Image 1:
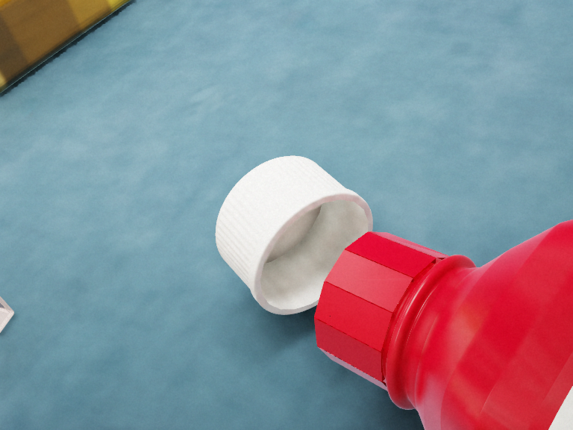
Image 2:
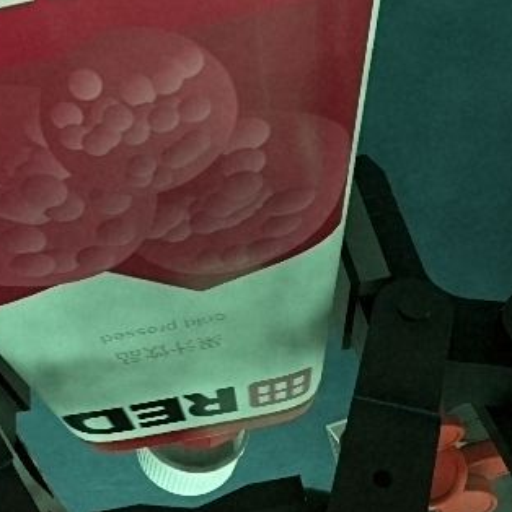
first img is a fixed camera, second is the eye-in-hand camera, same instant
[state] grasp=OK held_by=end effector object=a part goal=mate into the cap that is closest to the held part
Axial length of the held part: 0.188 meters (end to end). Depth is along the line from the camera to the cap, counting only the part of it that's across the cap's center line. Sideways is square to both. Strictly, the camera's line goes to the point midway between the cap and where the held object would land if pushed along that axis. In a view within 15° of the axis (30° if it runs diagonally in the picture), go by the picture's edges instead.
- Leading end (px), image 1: [359, 295]
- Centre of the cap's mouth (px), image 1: [316, 256]
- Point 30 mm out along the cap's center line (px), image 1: [393, 330]
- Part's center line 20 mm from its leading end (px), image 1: [430, 328]
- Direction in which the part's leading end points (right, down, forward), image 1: [-0.72, -0.29, 0.63]
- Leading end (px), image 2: [202, 397]
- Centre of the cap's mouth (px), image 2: [194, 420]
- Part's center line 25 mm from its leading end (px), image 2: [193, 366]
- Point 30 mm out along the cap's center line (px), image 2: [206, 373]
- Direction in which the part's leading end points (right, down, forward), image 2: [0.13, 0.40, 0.91]
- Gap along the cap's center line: 18 mm
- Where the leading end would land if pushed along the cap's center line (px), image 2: [195, 424]
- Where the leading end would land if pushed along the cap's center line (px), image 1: [315, 253]
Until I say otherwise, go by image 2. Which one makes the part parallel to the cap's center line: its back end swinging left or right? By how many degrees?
Right, 11°
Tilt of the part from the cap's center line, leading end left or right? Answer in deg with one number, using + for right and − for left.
11
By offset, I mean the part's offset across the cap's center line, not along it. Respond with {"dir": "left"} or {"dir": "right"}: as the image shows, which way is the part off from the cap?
{"dir": "right"}
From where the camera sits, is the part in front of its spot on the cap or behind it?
in front
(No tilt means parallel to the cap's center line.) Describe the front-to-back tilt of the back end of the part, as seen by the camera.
Leaning toward the camera
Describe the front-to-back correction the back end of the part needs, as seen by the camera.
Leaning away from the camera
